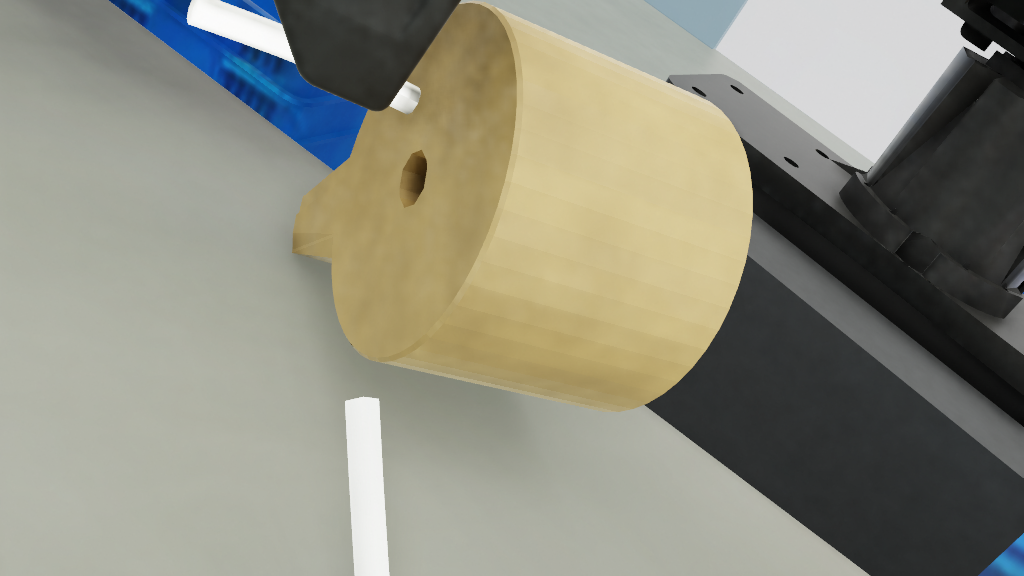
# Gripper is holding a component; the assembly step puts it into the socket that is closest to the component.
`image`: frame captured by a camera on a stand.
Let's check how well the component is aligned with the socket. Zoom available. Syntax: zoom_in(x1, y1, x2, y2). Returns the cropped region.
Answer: zoom_in(200, 0, 590, 390)
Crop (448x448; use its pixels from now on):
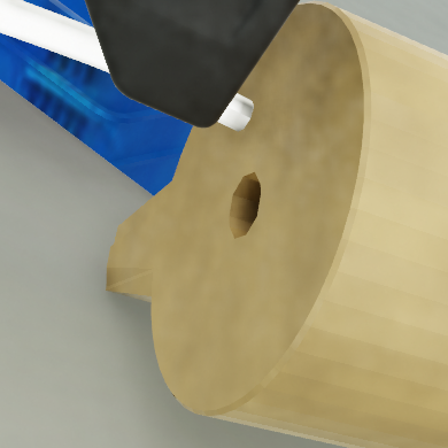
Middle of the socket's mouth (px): (244, 205)
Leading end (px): (246, 116)
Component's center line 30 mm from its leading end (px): (4, 14)
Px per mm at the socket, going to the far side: 3.4
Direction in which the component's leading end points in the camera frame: [0.82, 0.28, 0.51]
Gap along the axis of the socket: 4.9 mm
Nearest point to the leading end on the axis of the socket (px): (210, 194)
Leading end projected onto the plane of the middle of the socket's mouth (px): (281, 129)
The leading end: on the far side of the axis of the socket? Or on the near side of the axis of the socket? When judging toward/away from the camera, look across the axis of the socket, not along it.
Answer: Near side
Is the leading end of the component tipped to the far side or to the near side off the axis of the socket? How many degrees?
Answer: Near side, 1 deg
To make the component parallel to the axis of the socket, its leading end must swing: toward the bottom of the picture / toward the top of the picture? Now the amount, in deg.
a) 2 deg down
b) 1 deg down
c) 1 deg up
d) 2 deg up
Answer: d
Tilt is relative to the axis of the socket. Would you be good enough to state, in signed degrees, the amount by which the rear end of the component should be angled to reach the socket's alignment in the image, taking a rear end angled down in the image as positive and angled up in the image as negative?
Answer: +2°
